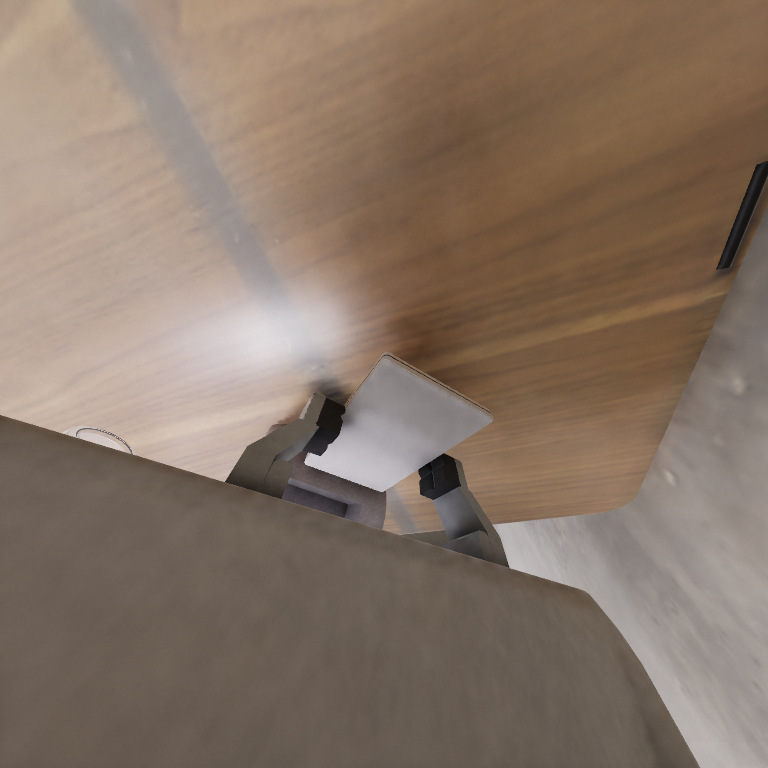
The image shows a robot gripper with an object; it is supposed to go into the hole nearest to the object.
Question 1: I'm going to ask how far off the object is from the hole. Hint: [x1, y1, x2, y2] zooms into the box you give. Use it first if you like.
[140, 290, 460, 610]
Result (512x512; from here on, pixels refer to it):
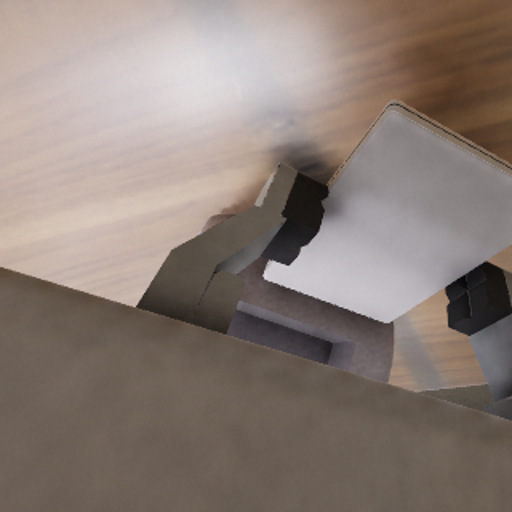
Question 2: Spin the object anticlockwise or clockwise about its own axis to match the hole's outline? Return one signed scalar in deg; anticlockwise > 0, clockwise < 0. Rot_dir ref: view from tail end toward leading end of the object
-2
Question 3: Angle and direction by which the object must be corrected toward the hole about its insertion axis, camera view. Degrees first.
2° clockwise
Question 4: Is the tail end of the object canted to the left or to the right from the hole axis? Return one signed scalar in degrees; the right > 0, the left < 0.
10
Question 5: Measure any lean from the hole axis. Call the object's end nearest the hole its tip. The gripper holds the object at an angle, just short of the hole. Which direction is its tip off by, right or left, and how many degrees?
Left, 10 degrees
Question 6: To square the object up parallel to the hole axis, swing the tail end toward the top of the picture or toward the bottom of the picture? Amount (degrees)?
Down, 17°
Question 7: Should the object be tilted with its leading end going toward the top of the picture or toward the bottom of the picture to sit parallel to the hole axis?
Up
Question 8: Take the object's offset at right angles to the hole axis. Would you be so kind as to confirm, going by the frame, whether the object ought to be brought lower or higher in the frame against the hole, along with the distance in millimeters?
Lower, 12.1 mm
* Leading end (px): (327, 296)
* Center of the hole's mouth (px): (279, 333)
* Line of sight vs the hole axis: 11°
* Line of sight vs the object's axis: 36°
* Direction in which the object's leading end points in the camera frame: [-0.57, 0.63, 0.53]
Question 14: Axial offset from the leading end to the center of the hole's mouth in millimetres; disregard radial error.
Hard to tell from nearly end-on: probably 4 to 20 mm. A look from the side would settle it.
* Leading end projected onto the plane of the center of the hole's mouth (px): (320, 298)
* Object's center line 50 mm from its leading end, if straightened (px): (386, 271)
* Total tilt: 20°
